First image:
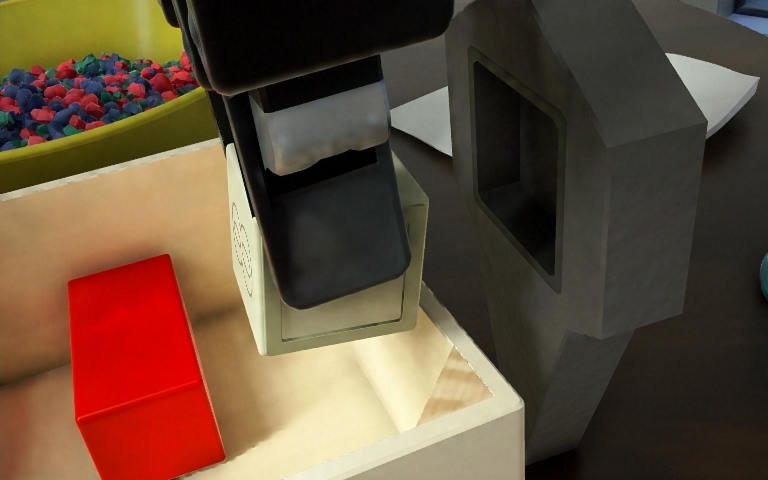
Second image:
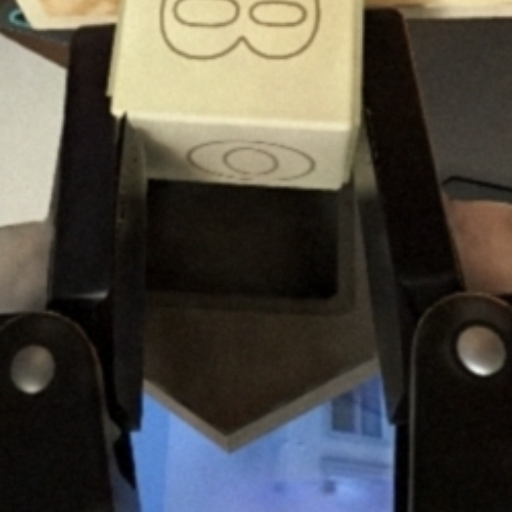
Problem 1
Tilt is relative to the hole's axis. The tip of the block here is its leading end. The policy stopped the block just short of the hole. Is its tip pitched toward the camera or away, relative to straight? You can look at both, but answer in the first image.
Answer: Its tip is pitched away from the camera.
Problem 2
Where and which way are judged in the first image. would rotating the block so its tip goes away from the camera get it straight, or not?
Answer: no
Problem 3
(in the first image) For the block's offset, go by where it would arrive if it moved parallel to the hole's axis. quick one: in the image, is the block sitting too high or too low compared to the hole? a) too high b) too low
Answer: b
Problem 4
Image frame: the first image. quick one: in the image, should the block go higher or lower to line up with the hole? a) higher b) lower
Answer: a
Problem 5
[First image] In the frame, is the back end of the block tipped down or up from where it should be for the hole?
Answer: up
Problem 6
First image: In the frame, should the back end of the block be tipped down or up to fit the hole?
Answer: down
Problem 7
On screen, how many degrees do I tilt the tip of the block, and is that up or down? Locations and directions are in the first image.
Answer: 7°, up
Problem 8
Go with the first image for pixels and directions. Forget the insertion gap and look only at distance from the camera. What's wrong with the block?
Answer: Too far from the camera.
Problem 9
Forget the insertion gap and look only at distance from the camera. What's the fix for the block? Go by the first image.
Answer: Move it toward the camera.
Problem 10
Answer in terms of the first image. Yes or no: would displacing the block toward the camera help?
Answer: Yes
